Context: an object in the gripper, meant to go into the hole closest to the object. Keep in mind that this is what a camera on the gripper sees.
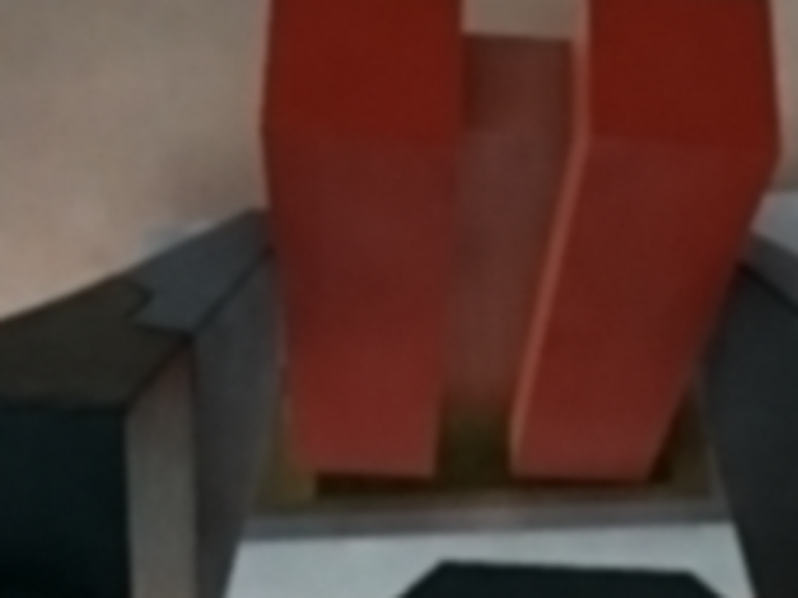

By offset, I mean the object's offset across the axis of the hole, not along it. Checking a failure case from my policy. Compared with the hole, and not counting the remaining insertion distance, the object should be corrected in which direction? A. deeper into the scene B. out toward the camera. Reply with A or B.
A
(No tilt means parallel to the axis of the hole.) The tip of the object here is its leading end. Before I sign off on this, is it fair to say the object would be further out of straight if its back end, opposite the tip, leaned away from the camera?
No
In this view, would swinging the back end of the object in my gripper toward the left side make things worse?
No
